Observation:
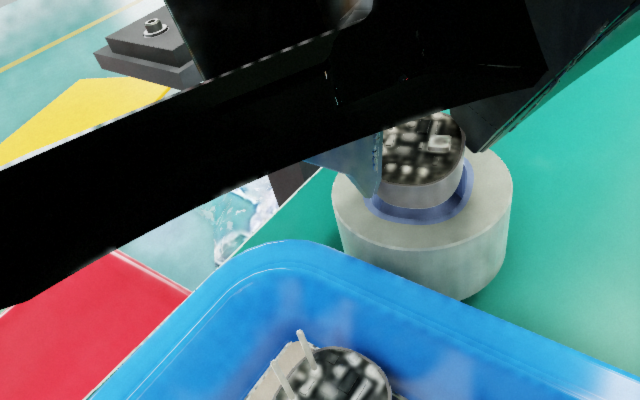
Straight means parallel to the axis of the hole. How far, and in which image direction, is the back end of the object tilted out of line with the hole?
2.2° to the left

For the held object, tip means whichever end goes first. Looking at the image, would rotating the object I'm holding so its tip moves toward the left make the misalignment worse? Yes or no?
No

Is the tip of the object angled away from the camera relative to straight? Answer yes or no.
yes
